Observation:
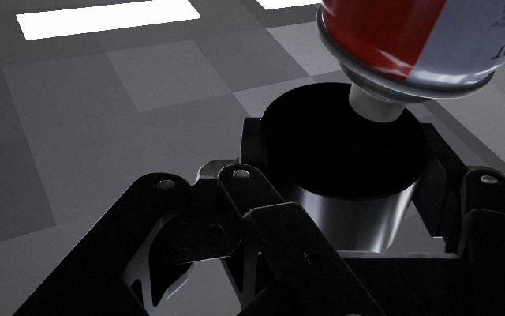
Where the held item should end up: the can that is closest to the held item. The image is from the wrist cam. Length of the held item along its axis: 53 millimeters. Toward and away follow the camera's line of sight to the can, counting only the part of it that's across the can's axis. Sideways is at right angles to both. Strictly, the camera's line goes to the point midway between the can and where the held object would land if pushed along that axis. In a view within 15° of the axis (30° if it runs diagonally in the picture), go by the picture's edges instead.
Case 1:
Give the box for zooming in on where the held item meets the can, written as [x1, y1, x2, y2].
[205, 10, 505, 310]
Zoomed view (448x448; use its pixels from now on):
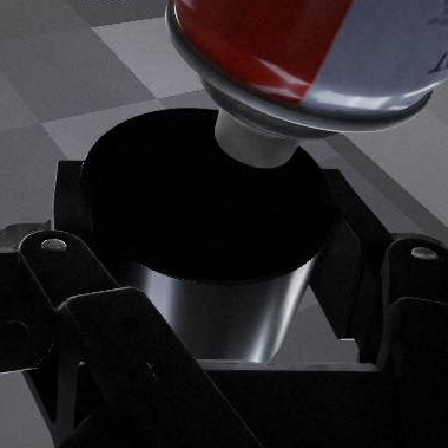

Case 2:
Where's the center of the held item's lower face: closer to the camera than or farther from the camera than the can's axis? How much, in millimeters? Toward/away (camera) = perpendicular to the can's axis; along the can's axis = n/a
closer, 9 mm

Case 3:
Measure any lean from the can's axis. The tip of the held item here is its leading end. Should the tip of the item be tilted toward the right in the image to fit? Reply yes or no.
yes

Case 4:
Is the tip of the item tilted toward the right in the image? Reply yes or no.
no

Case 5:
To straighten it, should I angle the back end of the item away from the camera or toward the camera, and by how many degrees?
Toward the camera, 4 degrees

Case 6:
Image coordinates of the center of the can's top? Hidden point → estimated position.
(252, 143)

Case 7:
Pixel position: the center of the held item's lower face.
(206, 184)

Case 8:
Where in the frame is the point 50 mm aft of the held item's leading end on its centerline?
(175, 326)

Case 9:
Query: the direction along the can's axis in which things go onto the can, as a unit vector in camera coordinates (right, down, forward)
[0.17, -0.69, -0.70]

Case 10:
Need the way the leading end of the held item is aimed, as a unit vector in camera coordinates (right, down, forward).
[0.03, -0.69, -0.72]

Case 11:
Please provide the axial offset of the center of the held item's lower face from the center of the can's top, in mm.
7 mm

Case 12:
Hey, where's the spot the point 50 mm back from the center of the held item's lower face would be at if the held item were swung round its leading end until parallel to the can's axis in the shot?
(147, 327)

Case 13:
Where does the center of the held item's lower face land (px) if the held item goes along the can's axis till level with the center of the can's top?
(217, 158)

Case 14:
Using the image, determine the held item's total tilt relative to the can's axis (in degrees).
8°
